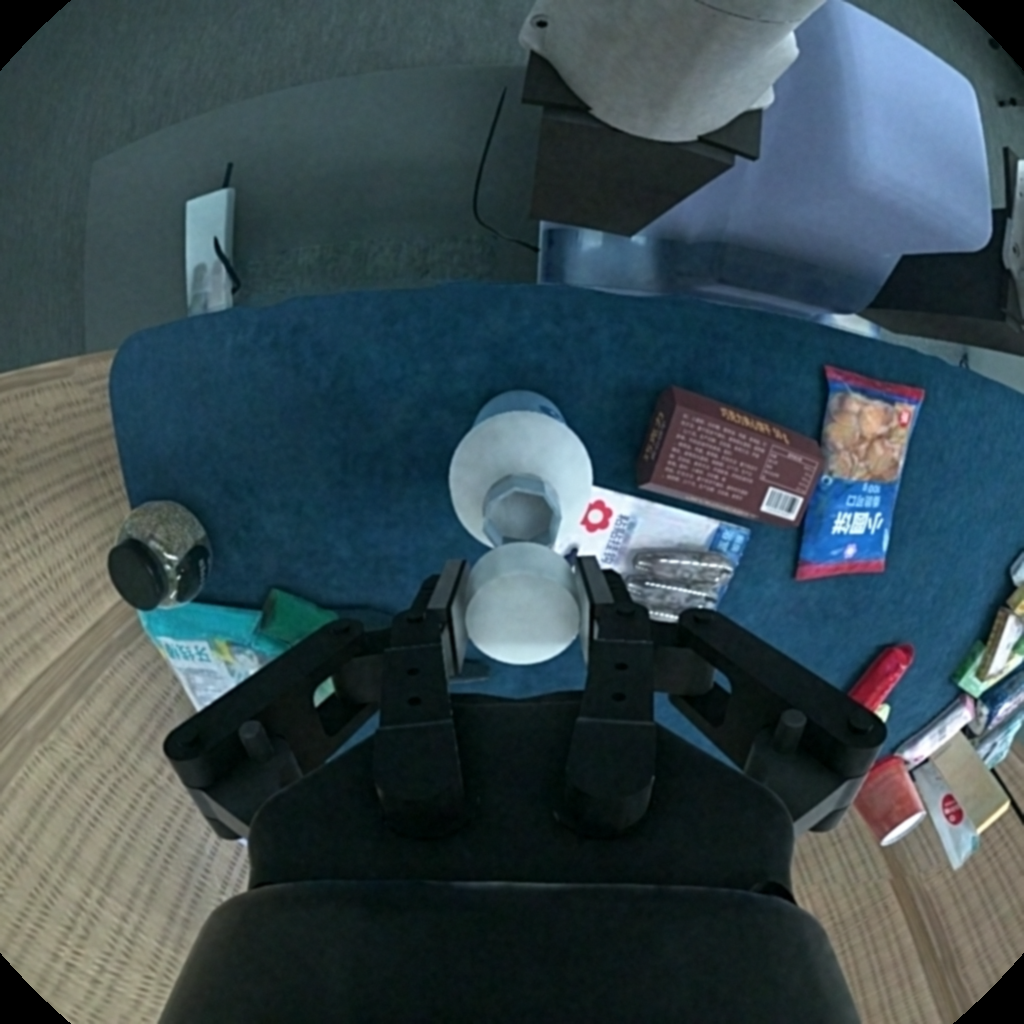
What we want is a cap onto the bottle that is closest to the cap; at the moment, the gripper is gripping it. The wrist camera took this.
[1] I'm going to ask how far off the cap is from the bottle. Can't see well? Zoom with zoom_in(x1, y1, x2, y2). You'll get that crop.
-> zoom_in(400, 460, 640, 700)
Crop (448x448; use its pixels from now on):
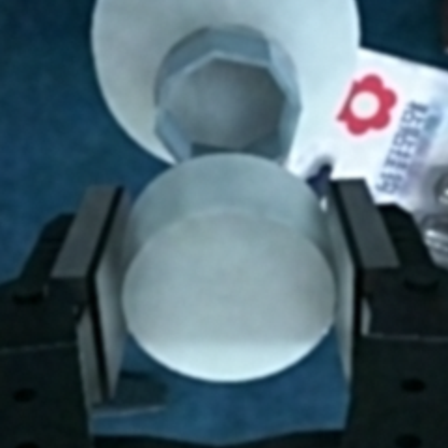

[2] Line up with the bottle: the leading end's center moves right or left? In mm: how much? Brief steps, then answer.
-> Leading end at (227, 243), bottle at (227, 120)
Gap along the axis ≈ 30.4 mm
Pushed straight on, it lands at (226, 164)
Its miss has a component of 1.7 px left
Scale that way ≈ 4.89 px/mm
Offset = 1.7 / 4.89 = 0.3 mm
Answer: 0.3 mm right

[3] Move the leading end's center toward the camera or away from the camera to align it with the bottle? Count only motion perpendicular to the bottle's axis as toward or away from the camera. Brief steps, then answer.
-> Leading end at (227, 243), bottle at (227, 120)
Gap along the axis ≈ 30.4 mm
Pushed straight on, it lands at (226, 164)
Its miss has a component of 44.2 px away from the camera
Scale that way ≈ 4.41 px/mm
Offset = 44.2 / 4.41 = 10.0 mm
Answer: toward

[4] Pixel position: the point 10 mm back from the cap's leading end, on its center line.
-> (228, 276)

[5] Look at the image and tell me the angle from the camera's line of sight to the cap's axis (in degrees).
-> 34
